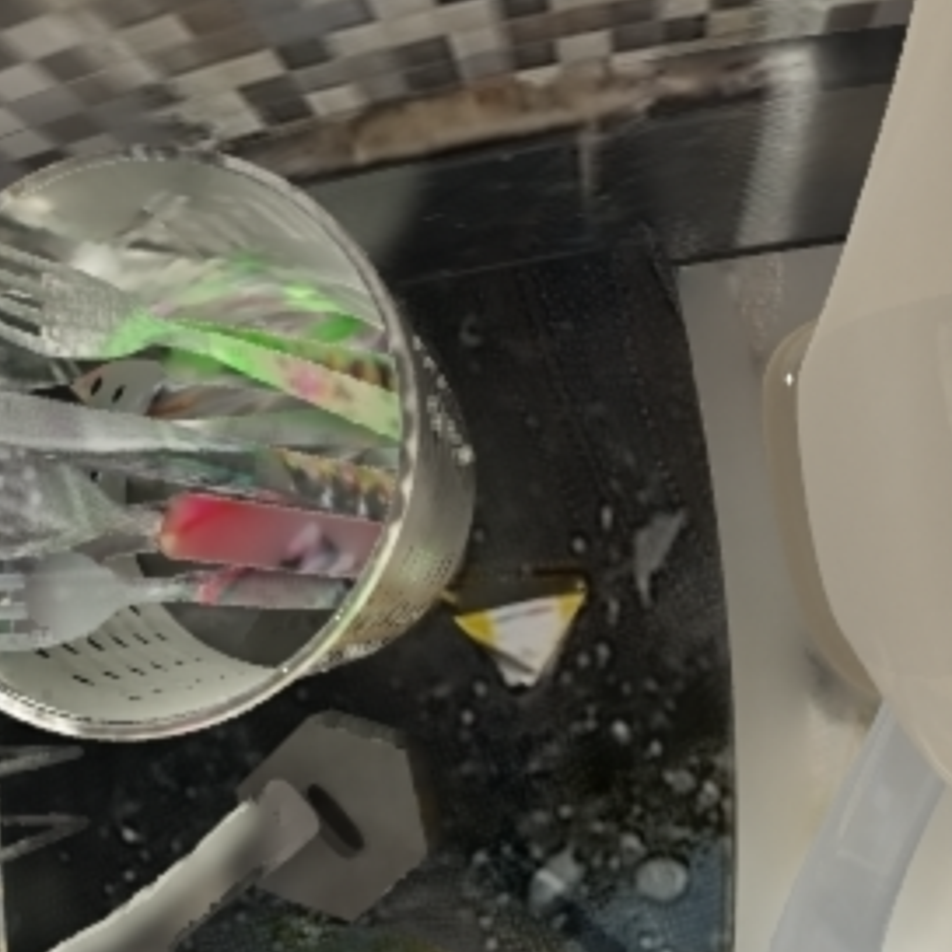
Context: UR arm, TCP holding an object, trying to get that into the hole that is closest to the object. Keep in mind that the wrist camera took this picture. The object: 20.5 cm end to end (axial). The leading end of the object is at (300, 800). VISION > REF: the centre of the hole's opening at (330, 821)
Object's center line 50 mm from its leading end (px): (248, 847)
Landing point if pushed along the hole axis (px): (310, 793)
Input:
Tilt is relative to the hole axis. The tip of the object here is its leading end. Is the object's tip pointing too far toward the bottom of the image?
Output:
No
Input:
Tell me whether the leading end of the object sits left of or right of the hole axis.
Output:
Left
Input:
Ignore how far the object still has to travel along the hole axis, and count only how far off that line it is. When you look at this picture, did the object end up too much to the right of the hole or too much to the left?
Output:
left
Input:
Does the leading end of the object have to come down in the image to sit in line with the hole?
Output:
Yes
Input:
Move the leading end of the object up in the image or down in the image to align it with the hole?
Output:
Down
